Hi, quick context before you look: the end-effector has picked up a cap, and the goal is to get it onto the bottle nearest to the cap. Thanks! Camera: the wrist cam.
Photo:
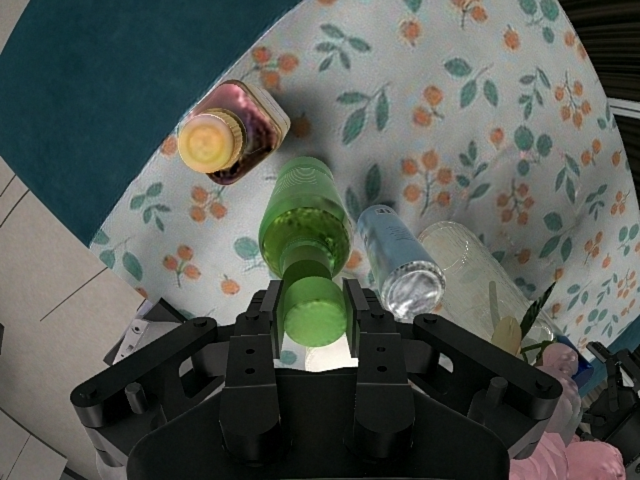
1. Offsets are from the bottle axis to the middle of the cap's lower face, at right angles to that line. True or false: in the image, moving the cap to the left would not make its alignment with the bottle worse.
True
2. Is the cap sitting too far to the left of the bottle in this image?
No
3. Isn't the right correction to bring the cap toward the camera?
Yes
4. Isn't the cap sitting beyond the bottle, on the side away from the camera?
Yes
